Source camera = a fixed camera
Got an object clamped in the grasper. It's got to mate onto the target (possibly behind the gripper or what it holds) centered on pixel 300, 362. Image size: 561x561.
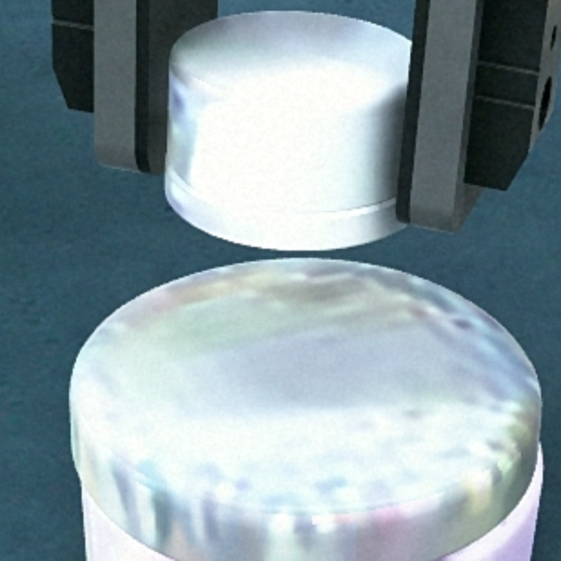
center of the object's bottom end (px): (293, 200)
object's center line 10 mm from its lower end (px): (297, 122)
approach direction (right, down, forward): [-0.07, 0.88, 0.47]
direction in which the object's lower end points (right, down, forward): [-0.09, 0.91, 0.39]
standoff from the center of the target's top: 25.5 mm
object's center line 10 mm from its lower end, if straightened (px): (295, 125)
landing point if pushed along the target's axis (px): (287, 378)

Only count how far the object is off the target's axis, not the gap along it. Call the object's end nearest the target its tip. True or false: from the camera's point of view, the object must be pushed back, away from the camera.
True

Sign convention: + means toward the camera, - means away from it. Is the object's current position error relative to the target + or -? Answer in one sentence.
The error is +.

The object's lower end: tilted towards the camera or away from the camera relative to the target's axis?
towards

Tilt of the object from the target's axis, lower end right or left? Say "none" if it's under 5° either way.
none
